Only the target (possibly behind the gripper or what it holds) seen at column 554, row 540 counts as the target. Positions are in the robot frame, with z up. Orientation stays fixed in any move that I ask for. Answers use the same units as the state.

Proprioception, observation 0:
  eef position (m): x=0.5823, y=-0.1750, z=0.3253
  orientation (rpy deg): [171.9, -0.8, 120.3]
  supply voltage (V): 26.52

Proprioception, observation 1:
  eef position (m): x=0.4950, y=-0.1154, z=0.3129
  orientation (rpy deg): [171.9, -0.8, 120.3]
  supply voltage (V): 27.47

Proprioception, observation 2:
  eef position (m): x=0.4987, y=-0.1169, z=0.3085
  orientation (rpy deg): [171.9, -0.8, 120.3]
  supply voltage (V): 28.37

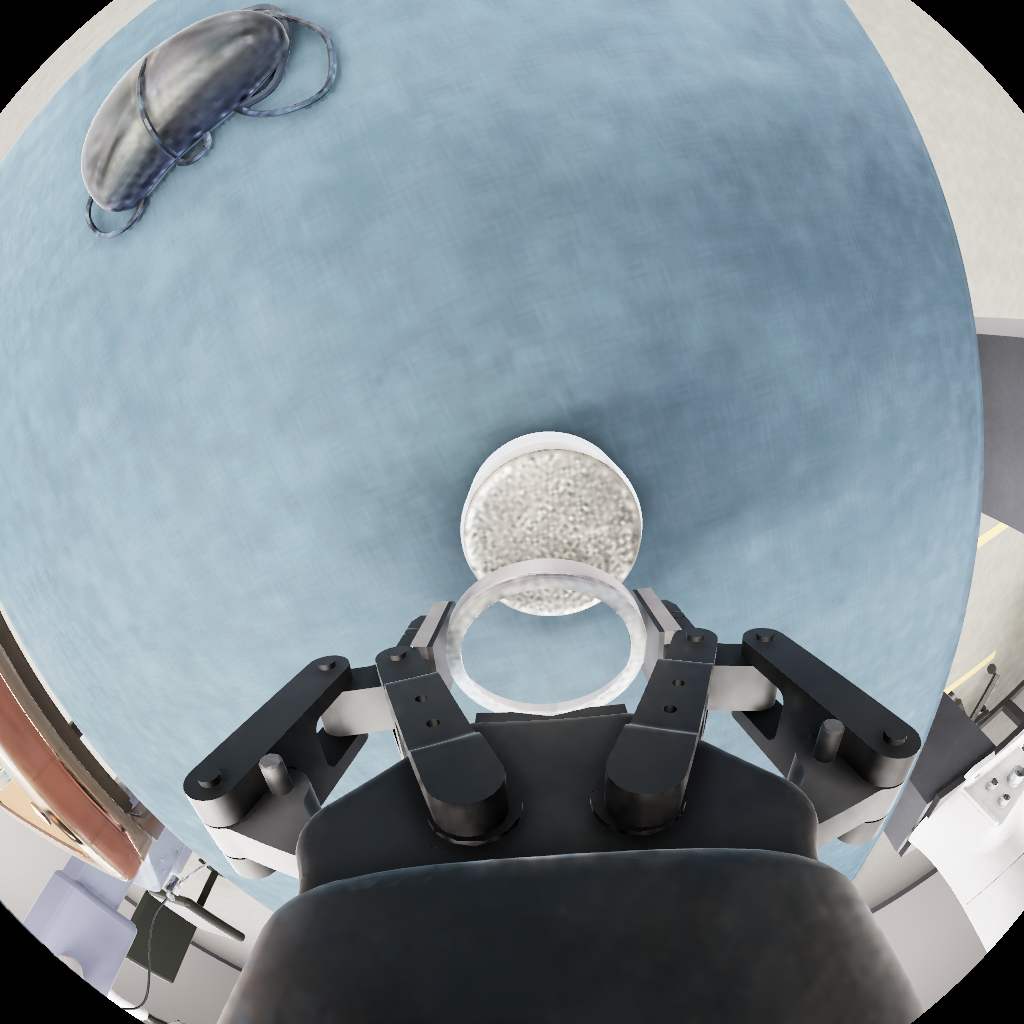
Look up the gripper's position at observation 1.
x=0.4950, y=-0.1154, z=0.3129
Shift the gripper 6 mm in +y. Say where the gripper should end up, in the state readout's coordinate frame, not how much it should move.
x=0.4987, y=-0.1109, z=0.3085
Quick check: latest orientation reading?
[171.9, -0.8, 120.3]
